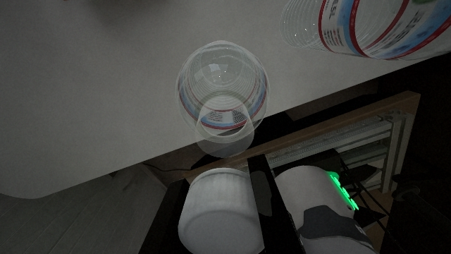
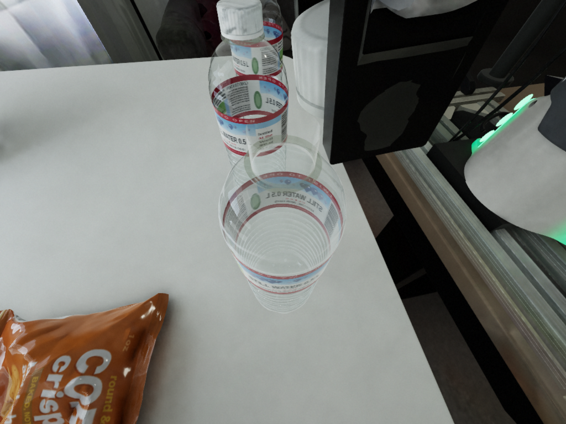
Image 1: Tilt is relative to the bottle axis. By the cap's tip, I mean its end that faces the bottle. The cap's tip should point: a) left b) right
a

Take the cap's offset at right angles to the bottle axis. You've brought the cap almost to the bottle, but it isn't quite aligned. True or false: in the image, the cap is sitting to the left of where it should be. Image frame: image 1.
True

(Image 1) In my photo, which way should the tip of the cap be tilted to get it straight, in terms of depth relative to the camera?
Toward the camera

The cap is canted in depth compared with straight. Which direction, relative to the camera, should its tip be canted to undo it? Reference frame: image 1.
Toward the camera

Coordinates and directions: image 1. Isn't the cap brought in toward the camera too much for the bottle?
No

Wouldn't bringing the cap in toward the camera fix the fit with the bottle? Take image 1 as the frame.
Yes
